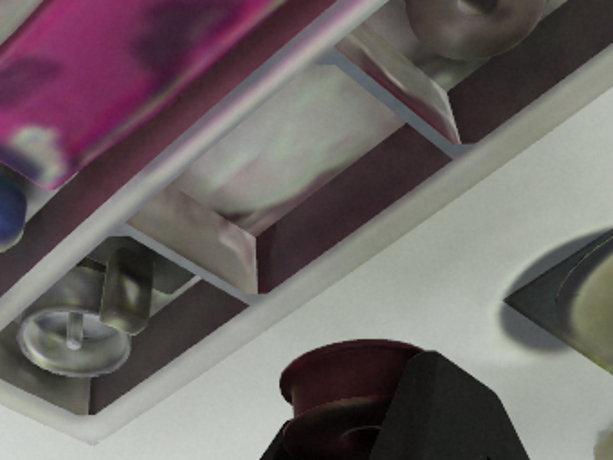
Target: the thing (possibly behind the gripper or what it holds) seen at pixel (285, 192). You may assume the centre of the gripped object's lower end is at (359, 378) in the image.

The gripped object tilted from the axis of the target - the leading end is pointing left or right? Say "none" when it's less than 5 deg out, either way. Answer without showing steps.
none
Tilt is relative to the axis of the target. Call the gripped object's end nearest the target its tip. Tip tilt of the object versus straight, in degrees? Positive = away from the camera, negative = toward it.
-7°
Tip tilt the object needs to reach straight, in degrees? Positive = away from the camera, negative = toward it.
+7°
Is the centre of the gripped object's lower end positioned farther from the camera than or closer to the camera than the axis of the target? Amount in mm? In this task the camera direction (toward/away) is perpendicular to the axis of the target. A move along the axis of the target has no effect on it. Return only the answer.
closer, 0.3 mm
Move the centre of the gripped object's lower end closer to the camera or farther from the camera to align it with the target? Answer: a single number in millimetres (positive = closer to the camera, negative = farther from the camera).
-0.3
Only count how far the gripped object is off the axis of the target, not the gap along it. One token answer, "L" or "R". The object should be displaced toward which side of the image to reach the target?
L
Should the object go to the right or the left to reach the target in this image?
The left
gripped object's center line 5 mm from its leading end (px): (363, 413)
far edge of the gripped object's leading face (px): (361, 412)
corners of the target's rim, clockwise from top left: (123, 222), (322, 54), (454, 159), (257, 300)
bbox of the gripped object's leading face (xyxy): [279, 338, 437, 413]
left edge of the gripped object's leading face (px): (279, 385)
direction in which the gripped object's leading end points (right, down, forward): [-0.12, -0.73, 0.67]
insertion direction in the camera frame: [-0.14, -0.64, 0.76]
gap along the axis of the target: 36.1 mm
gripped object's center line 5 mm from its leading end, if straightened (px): (363, 410)
